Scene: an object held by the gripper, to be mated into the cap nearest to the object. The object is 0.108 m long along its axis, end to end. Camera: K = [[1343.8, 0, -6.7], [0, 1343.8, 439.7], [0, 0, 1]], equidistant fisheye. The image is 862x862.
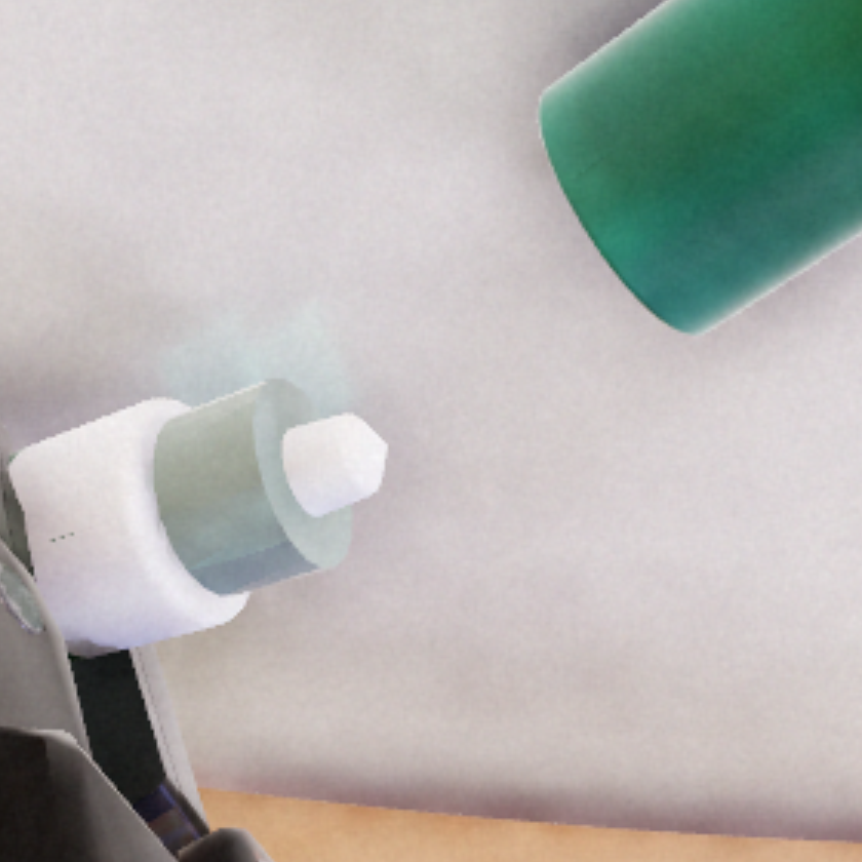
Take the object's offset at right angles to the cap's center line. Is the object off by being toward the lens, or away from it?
Toward the lens, 3 mm.
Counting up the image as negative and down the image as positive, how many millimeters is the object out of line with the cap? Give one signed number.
+5 mm
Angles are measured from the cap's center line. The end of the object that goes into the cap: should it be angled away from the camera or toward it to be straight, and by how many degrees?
Toward the camera, 9°
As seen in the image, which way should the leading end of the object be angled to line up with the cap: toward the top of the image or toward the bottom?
top
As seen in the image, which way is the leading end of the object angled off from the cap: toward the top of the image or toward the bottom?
bottom
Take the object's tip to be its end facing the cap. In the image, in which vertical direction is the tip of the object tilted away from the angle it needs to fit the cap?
Down
